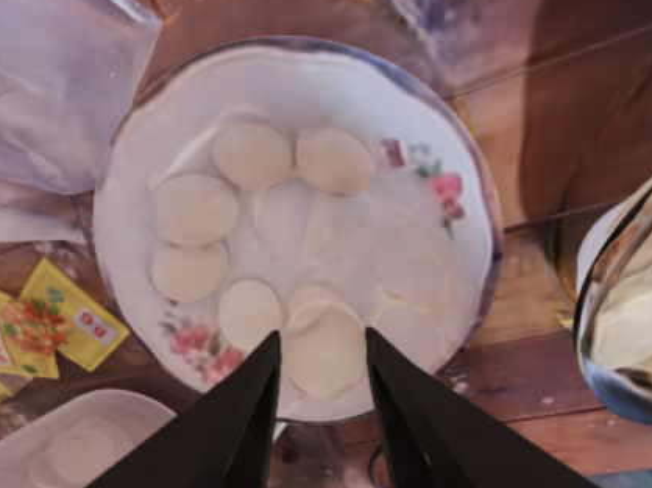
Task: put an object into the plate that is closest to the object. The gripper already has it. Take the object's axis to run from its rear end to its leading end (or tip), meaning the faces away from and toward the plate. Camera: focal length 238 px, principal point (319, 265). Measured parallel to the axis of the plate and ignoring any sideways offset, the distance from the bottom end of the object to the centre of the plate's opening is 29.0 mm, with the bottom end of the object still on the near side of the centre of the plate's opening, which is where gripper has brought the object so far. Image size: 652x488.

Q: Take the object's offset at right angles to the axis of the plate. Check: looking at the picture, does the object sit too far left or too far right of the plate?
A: Too far right

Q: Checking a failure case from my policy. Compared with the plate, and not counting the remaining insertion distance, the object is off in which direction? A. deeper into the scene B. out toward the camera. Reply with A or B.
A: A

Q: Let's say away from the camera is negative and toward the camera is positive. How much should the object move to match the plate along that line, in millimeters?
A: +11.0 mm

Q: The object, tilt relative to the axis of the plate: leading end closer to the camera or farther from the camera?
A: Closer

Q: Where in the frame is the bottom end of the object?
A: (323, 350)

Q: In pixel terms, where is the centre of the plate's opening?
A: (291, 293)

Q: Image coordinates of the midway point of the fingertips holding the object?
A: (322, 338)

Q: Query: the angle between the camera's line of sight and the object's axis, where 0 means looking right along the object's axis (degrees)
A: 47°

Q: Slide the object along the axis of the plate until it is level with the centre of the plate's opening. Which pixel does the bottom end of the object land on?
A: (325, 317)

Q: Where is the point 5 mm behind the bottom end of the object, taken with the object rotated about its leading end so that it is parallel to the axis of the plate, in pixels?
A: (322, 357)

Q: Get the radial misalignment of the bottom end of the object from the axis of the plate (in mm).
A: 25.1 mm
